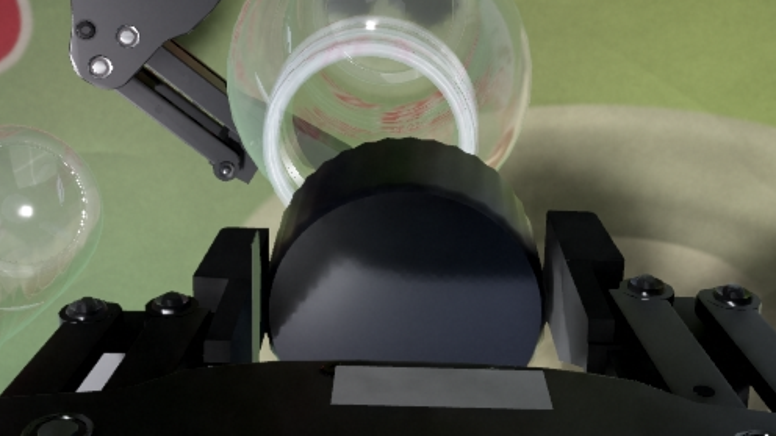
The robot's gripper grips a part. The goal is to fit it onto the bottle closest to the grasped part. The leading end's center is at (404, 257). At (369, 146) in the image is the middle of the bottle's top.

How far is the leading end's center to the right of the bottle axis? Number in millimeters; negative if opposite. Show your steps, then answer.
Leading end at (404, 257), bottle at (369, 146)
Gap along the axis ≈ 4.1 mm
Pushed straight on, it lands at (404, 248)
Its miss has a component of 38.6 px to the right
Scale that way ≈ 6.34 px/mm
Offset = 38.6 / 6.34 = 6.1 mm
Answer: 6.1
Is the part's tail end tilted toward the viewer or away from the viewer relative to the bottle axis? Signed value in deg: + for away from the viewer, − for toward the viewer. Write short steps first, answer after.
If it were straight, the part would be seen about 19° from end-on
It's seen about 27° from end-on
Its tail end leans 27 - 19 = 8° away from the viewer, so its leading end points toward the viewer
Answer: 8
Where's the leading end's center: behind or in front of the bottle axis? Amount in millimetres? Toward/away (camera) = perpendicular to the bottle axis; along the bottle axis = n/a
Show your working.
Leading end at (404, 257), bottle at (369, 146)
Gap along the axis ≈ 4.1 mm
Pushed straight on, it lands at (404, 248)
Its miss has a component of 101.2 px away from the viewer
Scale that way ≈ 6.11 px/mm
Offset = 101.2 / 6.11 = 16.6 mm
Answer: behind, 16.6 mm
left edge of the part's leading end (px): (275, 253)
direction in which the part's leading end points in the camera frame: [0.01, -0.32, 0.95]
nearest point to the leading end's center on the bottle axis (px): (368, 152)
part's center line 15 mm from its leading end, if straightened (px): (405, 292)
